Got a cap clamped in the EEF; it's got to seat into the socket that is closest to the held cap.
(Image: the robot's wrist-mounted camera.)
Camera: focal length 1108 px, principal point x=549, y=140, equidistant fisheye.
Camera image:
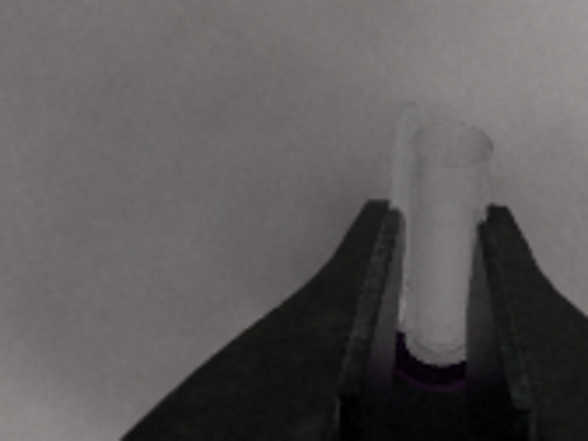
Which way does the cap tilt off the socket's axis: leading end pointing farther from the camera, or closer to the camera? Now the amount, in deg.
Closer, 3°
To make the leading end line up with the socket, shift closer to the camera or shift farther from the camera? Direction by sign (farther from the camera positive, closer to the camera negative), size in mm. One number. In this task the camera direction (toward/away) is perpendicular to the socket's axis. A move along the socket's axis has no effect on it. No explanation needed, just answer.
-0.6
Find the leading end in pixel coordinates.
x=430, y=337
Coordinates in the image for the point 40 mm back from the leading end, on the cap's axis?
x=442, y=138
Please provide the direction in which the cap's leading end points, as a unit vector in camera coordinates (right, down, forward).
[-0.11, 0.82, 0.55]
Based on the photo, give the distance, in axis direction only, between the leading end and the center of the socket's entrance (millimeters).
2.0 mm
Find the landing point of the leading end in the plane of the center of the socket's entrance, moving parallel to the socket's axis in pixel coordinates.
x=430, y=345
